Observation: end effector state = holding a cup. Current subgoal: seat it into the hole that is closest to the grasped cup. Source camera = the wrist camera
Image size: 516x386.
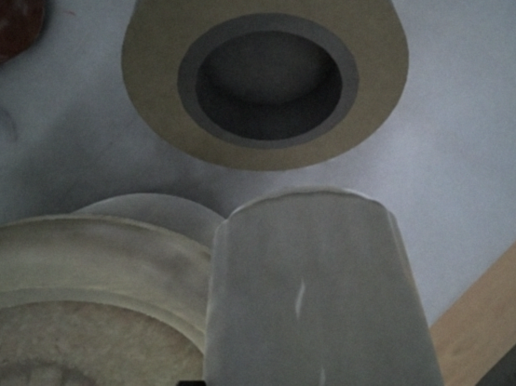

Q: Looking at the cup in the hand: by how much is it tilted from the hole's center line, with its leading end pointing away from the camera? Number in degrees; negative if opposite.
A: 0
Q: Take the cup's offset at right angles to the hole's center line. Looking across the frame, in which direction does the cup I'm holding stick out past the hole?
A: To the right.
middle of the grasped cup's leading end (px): (304, 226)
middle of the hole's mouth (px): (270, 94)
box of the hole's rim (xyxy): [195, 30, 342, 140]
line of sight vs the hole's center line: 43 degrees
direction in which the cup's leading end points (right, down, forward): [-0.08, -0.81, 0.58]
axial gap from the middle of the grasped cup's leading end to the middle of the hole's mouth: 67 mm
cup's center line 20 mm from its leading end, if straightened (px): (310, 284)
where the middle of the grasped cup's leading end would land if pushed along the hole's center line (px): (291, 93)
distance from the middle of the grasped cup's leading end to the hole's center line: 10 mm
